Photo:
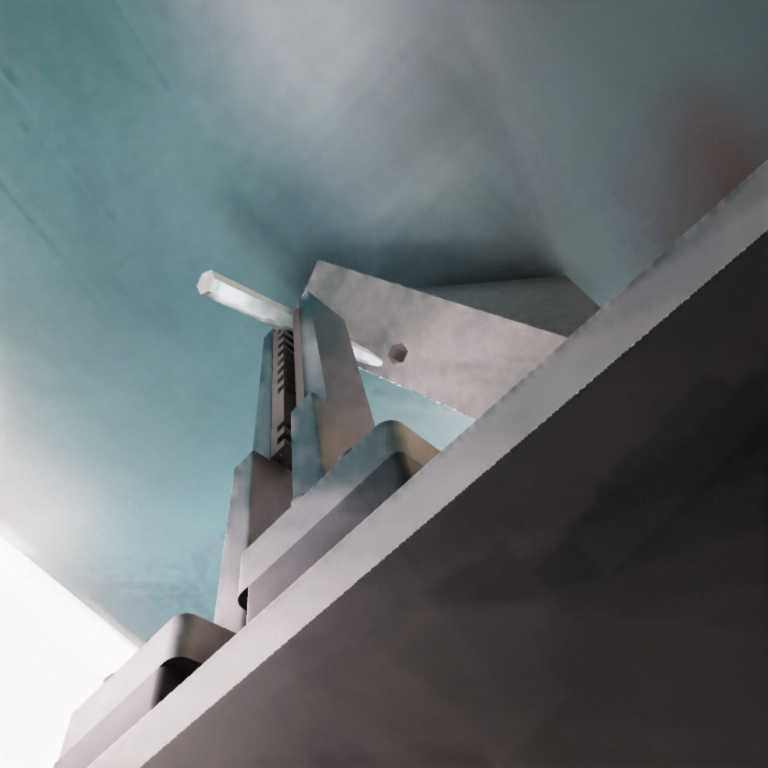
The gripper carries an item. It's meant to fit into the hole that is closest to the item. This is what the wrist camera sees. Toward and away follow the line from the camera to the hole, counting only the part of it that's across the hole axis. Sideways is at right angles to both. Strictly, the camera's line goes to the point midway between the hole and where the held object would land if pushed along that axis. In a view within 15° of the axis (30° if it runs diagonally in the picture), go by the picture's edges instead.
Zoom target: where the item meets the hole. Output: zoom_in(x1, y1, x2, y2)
zoom_in(330, 330, 430, 430)
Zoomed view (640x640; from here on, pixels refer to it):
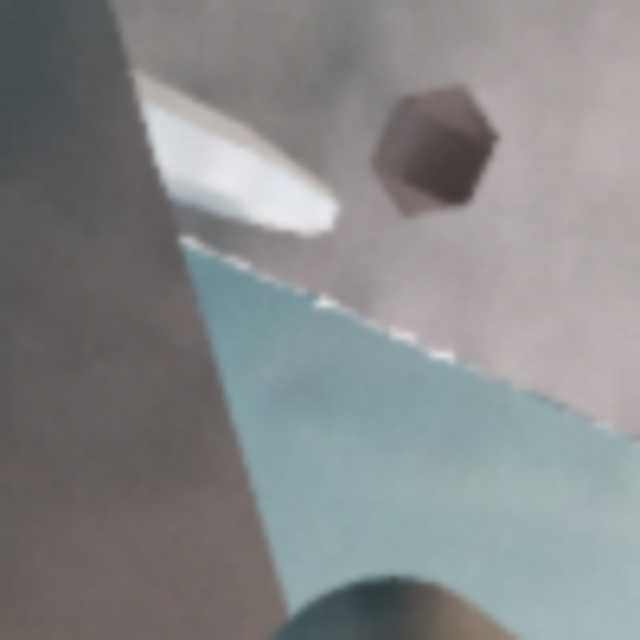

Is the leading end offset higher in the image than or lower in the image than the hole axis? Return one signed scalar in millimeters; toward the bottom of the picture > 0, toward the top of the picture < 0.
5

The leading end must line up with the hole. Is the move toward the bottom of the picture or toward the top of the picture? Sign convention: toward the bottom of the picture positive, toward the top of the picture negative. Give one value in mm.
-5

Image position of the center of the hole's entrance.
[433, 151]

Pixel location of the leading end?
[318, 211]

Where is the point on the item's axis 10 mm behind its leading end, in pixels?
[193, 153]

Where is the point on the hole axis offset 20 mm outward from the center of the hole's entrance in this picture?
[188, 23]

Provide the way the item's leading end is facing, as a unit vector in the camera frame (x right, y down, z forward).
[0.56, 0.24, 0.79]

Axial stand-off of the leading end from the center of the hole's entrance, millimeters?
6 mm

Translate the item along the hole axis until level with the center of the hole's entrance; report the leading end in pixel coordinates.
[385, 243]
